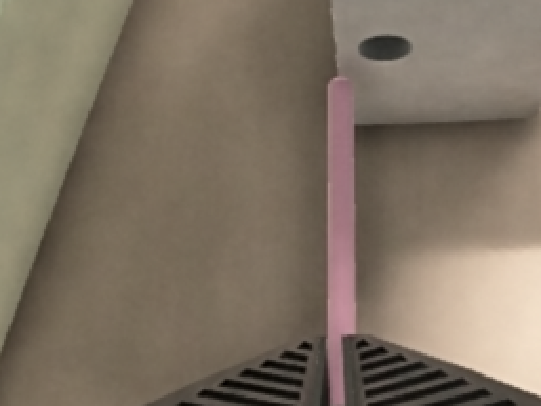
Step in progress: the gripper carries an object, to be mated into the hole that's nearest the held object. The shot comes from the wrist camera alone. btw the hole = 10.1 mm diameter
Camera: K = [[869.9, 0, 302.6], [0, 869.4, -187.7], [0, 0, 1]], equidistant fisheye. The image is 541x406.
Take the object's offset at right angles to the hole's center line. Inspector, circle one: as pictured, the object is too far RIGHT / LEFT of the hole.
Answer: Left
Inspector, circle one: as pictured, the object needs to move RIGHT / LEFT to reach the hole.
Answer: Right
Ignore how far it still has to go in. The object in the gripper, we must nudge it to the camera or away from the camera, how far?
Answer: To the camera, 8.1 mm.
